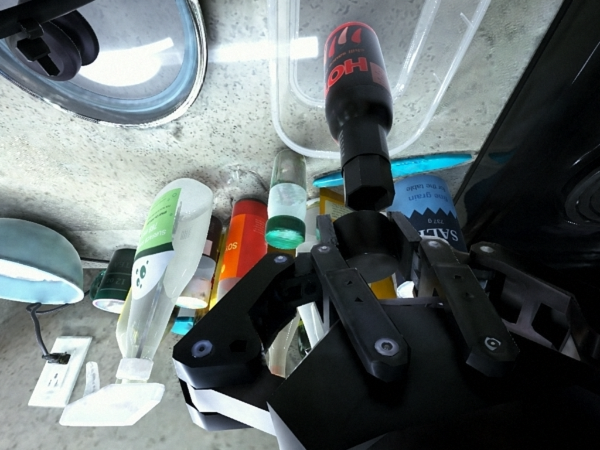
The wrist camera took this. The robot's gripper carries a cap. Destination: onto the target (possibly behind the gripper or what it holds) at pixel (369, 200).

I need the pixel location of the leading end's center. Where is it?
(358, 229)

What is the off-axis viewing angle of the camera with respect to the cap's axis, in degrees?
55

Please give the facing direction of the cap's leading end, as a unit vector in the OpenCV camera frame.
[-0.04, -0.79, 0.61]

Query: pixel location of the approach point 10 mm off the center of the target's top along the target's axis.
(371, 214)

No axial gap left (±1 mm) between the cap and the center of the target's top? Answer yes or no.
No

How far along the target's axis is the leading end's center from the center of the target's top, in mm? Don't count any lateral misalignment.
17.4 mm

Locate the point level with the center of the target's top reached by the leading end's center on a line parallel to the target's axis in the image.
(356, 204)

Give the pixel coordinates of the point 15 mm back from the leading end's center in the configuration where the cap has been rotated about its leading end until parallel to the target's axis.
(360, 254)

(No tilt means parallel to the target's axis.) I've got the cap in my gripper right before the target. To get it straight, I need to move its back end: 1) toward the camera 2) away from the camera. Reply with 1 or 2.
2

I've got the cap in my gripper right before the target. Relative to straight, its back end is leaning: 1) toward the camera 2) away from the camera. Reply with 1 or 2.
1

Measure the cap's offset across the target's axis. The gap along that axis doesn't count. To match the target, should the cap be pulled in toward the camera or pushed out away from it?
Pulled in

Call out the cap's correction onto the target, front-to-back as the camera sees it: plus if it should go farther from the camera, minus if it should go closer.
-2.6 mm

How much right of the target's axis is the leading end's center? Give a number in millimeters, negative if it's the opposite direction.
-7.7

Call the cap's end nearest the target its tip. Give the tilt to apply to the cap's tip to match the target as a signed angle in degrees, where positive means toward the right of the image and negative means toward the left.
+5°
